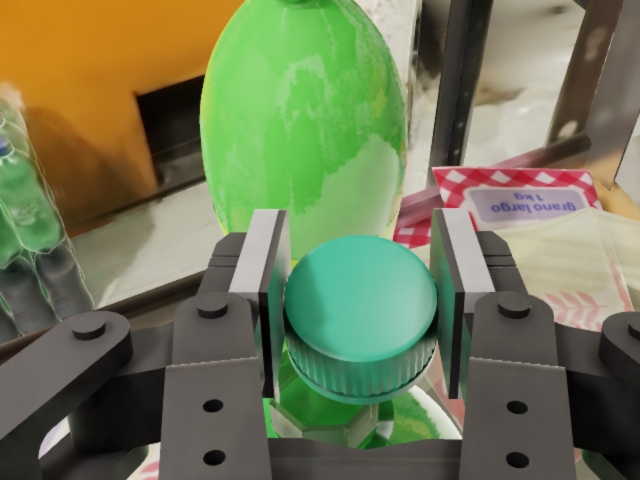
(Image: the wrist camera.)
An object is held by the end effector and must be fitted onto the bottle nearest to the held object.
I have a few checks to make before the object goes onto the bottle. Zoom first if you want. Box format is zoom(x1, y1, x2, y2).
zoom(190, 140, 530, 480)
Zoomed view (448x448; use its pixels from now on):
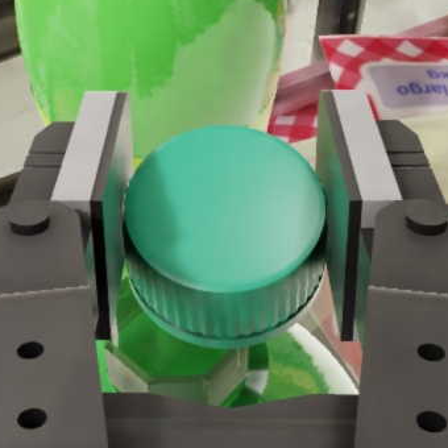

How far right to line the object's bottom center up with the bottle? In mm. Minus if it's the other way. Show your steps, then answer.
Bottom at (225, 258), bottle at (175, 317)
Gap along the axis ≈ 15.3 mm
Pushed straight on, it lands at (223, 308)
Its miss has a component of 48.6 px right
Scale that way ≈ 5.85 px/mm
Offset = 48.6 / 5.85 = 8.3 mm
So: -8.3

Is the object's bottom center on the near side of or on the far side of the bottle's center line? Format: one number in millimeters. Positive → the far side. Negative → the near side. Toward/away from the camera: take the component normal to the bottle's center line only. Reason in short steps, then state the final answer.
Bottom at (225, 258), bottle at (175, 317)
Gap along the axis ≈ 15.3 mm
Pushed straight on, it lands at (223, 308)
Its miss has a component of 9.1 px to the far side
Scale that way ≈ 5.12 px/mm
Offset = 9.1 / 5.12 = 1.8 mm
So: 1.8

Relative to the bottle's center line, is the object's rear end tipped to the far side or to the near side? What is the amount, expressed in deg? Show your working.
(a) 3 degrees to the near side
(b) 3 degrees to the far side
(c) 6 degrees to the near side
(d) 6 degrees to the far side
Bottom at (225, 258)
10 mm back along its center line: (224, 224)
If it were straight, that would be at (226, 222)
The difference has a component of 2.6 px to the near side
At about 5.36 px/mm, that's 2.6 / 5.36 = 0.5 mm
Its rear end leans asin(0.5 / 10) = 3° that way, so its bottom points to the far side
So: a

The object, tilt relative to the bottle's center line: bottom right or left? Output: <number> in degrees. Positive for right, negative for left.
1

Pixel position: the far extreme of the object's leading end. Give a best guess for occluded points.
(222, 178)

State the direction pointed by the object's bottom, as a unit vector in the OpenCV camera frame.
[0.05, 0.62, 0.79]

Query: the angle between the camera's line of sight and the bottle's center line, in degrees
30

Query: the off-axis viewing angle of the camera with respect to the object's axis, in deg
31

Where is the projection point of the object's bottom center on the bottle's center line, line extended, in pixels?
(173, 268)
